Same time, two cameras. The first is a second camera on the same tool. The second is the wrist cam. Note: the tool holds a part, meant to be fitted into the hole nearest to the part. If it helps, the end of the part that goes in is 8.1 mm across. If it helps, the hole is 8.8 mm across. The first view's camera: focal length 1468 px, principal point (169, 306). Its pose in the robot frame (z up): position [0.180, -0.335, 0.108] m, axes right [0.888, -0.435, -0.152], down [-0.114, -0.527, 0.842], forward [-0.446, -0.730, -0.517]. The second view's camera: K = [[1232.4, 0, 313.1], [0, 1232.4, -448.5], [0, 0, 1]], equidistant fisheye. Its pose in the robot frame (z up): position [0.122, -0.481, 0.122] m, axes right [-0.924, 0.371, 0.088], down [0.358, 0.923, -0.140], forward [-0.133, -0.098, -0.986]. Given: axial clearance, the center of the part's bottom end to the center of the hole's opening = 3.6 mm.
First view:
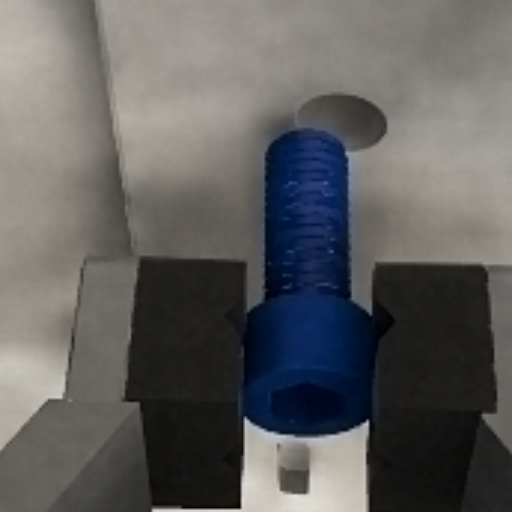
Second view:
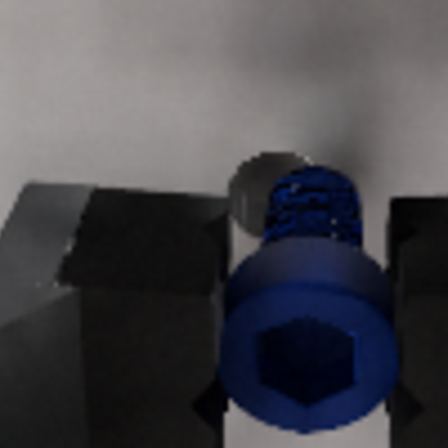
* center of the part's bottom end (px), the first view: (306, 155)
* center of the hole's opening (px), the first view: (340, 124)
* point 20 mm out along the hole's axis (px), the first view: (320, 293)
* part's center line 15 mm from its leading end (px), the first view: (307, 281)
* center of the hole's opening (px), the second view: (277, 197)
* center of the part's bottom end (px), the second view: (314, 204)
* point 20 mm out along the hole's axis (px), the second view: (293, 291)
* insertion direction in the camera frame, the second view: [-0.09, 0.14, 0.99]
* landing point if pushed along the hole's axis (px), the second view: (310, 189)
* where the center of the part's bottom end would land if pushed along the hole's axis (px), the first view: (310, 126)
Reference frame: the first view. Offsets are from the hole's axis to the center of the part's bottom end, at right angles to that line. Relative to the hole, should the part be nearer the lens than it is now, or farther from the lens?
Nearer
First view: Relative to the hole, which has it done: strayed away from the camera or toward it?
away
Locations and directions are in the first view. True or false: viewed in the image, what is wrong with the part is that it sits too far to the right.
False
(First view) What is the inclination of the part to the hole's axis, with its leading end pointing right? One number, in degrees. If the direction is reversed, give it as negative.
-6.0
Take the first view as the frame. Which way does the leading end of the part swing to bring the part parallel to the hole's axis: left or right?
right
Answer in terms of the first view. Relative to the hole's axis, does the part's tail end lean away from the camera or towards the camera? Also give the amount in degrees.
1.3° towards
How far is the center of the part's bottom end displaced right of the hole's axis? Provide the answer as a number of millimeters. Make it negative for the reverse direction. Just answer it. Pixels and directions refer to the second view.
3.1
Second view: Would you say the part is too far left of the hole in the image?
No
